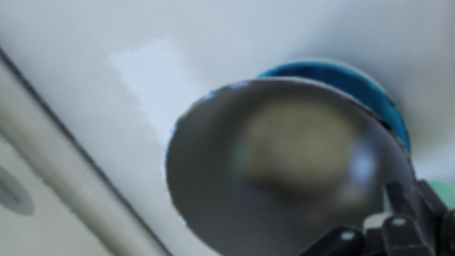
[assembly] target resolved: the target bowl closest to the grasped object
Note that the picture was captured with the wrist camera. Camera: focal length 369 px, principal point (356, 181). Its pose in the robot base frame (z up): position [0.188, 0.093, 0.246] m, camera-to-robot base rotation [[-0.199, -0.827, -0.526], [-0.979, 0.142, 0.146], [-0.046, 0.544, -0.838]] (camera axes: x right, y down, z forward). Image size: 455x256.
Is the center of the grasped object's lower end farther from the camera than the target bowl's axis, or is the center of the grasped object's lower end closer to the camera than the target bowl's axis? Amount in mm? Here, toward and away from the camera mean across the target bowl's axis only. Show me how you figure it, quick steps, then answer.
Leading end at (303, 149), target bowl at (318, 154)
Gap along the axis ≈ 4.2 mm
Pushed straight in, it lands at (304, 146)
Its miss has a component of 3.5 px closer to the camera
Scale that way ≈ 1.45 px/mm
Offset = 3.5 / 1.45 = 2.4 mm
Final answer: Closer, 2.4 mm

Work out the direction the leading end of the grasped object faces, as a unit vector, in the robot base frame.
[0.02, 0.03, -1.00]

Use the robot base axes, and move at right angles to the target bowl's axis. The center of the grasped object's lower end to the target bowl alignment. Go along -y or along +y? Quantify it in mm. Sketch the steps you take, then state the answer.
Move right ≈ 9.1 mm, along [-0.50, -0.86, 0.00]
Move farther from the camera ≈ 2.4 mm, along [-0.86, 0.50, 0.00]
y: 9.1 × -0.86 + 2.4 × 0.5 = -6.6 mm
Final answer: -y, 6.6 mm

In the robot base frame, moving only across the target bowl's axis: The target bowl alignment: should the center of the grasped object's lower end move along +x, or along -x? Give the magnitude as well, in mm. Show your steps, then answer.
Move right ≈ 9.1 mm, along [-0.50, -0.86, 0.00]
Move farther from the camera ≈ 2.4 mm, along [-0.86, 0.50, 0.00]
x: 9.1 × -0.5 + 2.4 × -0.86 = -6.6 mm
Final answer: -x, 6.6 mm

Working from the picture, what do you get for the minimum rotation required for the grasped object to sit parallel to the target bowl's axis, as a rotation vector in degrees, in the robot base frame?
[-1, 1, 0]
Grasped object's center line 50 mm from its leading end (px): (289, 200)
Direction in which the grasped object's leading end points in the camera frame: [0.02, -0.55, 0.83]
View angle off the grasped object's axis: 30°
